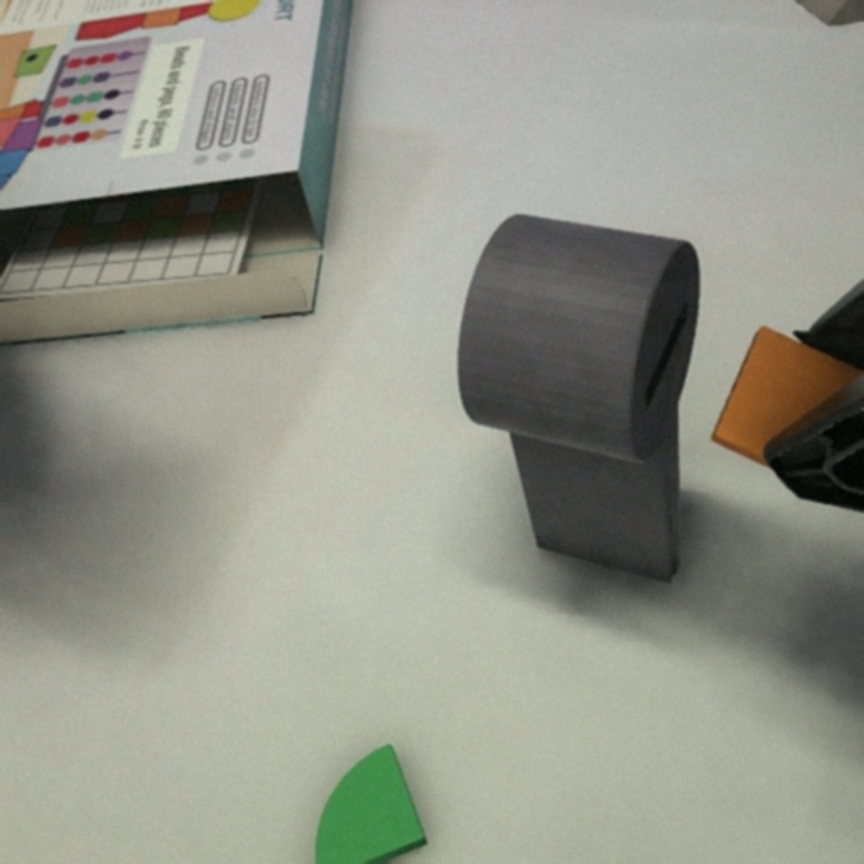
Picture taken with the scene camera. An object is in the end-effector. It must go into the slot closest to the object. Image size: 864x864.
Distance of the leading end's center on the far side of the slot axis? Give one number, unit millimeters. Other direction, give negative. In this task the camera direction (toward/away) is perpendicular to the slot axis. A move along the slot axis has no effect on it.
-2
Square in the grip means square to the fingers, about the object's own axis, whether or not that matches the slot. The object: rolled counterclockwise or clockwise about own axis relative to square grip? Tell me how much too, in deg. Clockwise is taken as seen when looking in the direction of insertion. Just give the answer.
14 degrees counterclockwise
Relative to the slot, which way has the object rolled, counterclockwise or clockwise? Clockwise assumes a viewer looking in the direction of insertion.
Counterclockwise
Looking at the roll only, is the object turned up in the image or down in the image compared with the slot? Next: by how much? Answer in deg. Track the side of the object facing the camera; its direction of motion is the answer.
17 degrees down
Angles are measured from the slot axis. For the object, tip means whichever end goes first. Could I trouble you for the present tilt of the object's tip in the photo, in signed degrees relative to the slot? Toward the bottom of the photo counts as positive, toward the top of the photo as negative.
-14°
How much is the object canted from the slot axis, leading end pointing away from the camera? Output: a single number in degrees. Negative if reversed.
-18
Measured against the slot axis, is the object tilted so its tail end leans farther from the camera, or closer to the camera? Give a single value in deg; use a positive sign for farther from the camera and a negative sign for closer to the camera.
+18
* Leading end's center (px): (735, 382)
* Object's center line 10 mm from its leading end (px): (781, 403)
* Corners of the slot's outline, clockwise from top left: (686, 297), (687, 317), (646, 411), (645, 392)
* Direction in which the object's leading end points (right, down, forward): [-0.90, -0.43, 0.07]
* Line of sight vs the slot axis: 77 degrees
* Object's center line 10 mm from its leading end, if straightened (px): (786, 392)
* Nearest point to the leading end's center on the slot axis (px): (740, 368)
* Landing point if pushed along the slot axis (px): (661, 367)
